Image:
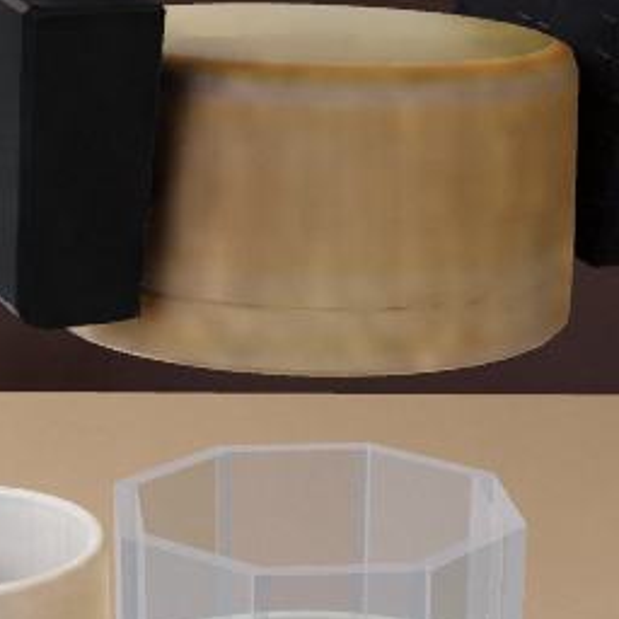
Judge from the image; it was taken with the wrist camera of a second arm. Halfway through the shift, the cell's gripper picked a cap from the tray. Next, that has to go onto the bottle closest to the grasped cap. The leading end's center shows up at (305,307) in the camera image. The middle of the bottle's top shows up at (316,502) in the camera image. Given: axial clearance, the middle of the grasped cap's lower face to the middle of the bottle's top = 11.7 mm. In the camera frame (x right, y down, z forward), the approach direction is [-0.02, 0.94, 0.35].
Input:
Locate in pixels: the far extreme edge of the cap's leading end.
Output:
(306,251)
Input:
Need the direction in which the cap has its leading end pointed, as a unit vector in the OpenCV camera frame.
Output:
[-0.03, 0.94, 0.34]
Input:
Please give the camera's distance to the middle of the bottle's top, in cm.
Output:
13.6 cm
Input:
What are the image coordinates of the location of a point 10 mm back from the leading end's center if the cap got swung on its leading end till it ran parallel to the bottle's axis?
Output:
(307,140)
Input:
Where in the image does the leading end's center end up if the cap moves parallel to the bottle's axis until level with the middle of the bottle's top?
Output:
(301,493)
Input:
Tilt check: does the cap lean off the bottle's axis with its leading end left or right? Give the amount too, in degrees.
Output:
1° left
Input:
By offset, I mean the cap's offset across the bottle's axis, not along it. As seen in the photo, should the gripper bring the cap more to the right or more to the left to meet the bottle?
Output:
It should bring it more to the right.
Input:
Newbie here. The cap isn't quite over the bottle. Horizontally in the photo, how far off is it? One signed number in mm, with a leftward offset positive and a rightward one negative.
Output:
+1 mm
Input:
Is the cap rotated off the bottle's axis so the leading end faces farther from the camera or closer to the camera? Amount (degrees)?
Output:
0°
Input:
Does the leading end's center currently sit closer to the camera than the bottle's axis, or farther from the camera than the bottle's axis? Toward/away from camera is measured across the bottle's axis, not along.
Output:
Farther
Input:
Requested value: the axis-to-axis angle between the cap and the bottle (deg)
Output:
1
